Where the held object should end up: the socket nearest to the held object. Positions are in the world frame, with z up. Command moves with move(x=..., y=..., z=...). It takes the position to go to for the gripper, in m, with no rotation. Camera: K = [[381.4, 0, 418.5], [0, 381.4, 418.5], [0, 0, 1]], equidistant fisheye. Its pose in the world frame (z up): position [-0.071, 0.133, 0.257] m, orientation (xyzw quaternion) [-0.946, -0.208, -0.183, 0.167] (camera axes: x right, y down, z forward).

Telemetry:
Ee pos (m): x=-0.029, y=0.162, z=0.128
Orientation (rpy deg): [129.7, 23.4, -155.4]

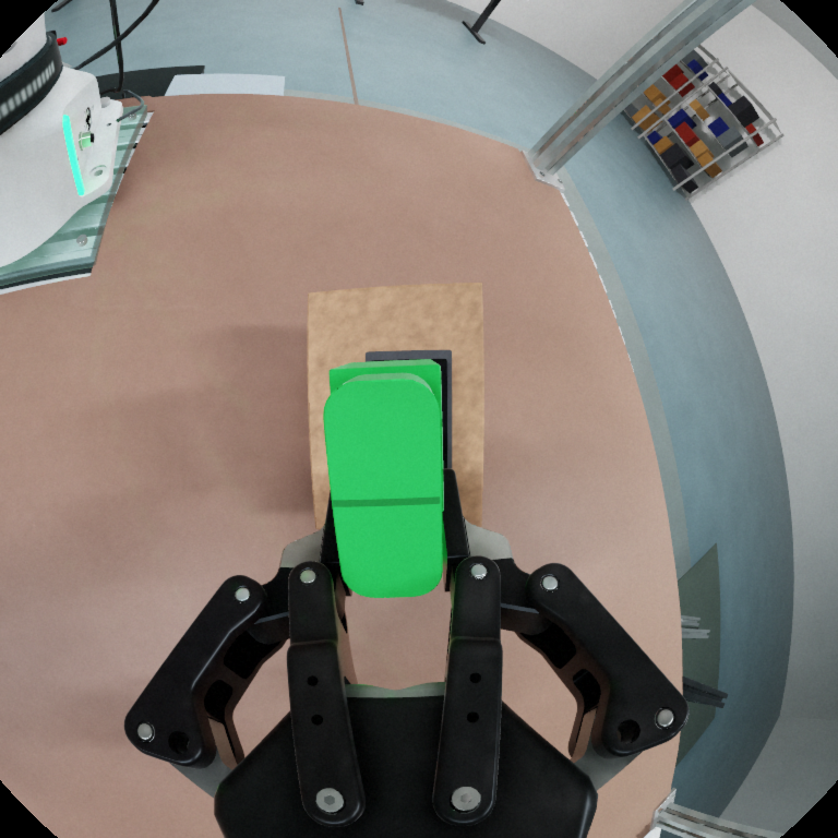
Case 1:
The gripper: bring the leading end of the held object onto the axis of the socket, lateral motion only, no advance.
move(x=-0.029, y=0.162, z=0.128)
